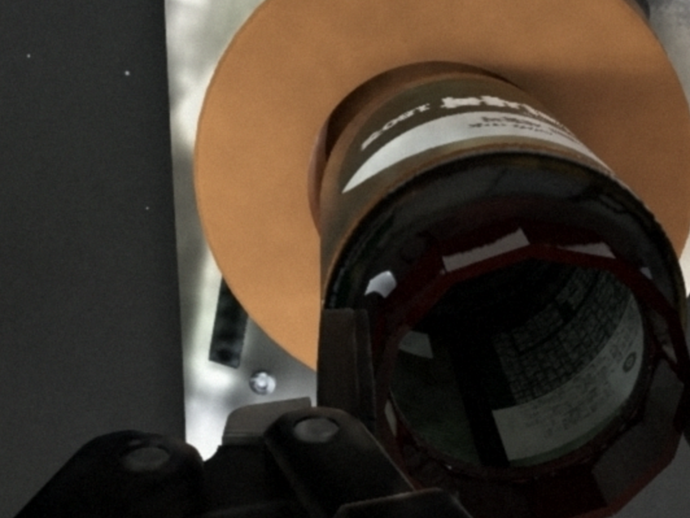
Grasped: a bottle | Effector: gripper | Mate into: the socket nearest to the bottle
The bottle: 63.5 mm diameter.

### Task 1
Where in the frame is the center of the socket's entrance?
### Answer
(437, 192)

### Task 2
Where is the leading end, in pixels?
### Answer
(448, 199)

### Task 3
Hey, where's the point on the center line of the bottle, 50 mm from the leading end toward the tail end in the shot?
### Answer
(476, 264)

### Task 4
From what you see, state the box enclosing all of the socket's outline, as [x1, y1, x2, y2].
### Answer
[307, 61, 571, 310]

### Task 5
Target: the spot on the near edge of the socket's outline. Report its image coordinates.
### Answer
(458, 62)

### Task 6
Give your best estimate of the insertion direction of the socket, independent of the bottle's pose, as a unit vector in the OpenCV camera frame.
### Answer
[0.14, -0.43, 0.89]

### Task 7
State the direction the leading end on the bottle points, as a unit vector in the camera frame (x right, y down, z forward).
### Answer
[-0.02, -0.35, 0.94]

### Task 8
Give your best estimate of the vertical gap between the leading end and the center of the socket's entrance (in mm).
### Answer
10 mm

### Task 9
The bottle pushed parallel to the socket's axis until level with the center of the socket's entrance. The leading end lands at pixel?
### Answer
(450, 185)

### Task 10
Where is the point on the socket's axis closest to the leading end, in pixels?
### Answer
(434, 206)

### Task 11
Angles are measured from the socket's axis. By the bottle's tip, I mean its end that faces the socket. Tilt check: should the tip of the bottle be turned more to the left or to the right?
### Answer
right

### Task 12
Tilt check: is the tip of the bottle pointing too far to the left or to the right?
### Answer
left

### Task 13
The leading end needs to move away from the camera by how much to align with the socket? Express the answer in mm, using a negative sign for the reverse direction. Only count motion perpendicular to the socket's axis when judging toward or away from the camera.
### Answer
+2

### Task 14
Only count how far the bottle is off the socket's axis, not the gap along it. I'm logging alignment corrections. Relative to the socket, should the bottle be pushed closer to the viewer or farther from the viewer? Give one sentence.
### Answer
It should be pushed farther from the viewer.

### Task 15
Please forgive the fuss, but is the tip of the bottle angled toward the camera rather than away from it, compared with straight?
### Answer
No

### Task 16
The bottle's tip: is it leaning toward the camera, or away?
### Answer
away
